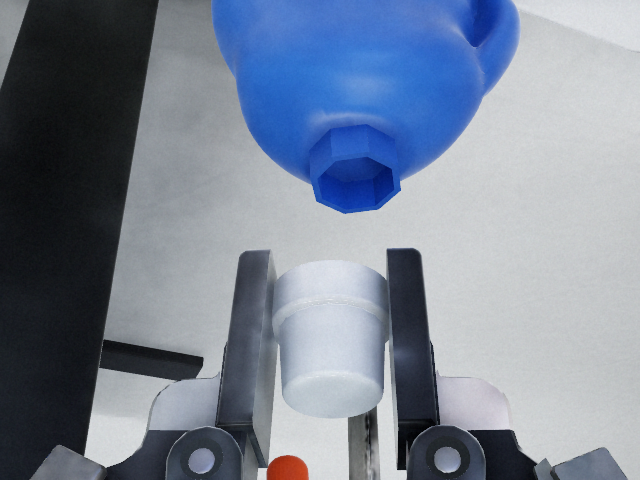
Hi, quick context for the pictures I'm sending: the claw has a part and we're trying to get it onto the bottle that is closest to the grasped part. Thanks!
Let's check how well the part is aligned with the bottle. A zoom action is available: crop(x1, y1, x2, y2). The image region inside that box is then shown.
crop(210, 120, 560, 470)
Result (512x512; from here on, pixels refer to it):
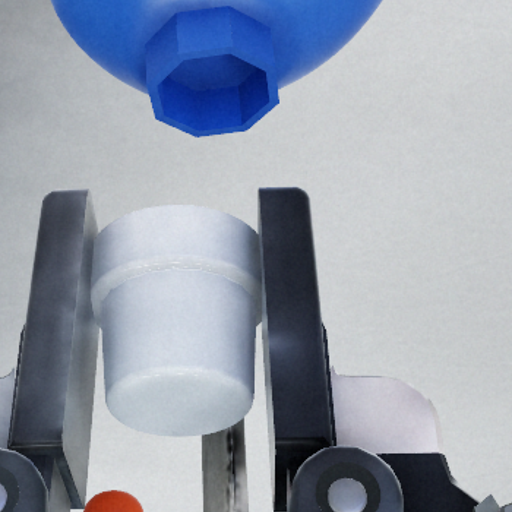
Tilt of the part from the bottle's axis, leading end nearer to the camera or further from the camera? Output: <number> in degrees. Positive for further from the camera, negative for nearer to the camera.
1
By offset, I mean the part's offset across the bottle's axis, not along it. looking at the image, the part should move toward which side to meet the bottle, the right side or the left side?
the right side
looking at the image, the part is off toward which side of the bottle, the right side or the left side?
the left side
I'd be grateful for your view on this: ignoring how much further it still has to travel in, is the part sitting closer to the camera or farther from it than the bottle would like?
farther
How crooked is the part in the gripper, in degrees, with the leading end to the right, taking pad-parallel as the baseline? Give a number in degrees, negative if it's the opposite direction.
-2
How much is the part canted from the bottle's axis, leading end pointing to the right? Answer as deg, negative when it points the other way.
1
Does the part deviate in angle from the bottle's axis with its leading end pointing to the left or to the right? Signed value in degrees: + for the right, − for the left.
1
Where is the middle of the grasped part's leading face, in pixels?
(177, 255)
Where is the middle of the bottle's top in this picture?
(213, 94)
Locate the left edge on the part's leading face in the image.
(89, 258)
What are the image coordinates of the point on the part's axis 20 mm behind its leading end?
(180, 381)
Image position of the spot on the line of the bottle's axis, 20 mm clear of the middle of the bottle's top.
(220, 206)
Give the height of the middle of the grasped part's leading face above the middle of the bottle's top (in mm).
20 mm
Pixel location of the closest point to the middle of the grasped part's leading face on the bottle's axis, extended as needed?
(221, 206)
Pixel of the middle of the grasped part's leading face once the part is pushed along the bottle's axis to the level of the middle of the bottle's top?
(173, 145)
